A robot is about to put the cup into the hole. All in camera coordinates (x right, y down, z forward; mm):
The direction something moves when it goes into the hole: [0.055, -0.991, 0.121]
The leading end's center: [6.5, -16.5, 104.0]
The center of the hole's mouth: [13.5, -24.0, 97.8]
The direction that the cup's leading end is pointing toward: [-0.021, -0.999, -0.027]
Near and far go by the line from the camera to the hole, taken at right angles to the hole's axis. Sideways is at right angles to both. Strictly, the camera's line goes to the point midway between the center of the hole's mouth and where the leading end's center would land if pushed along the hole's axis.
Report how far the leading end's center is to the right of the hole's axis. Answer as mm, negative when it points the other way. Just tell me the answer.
-7
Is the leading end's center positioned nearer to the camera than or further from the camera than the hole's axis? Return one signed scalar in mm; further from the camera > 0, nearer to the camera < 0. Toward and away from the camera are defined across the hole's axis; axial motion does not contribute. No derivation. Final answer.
6
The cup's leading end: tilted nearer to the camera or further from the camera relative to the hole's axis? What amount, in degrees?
9° nearer
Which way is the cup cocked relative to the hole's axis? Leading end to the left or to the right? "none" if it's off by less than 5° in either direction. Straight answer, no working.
none
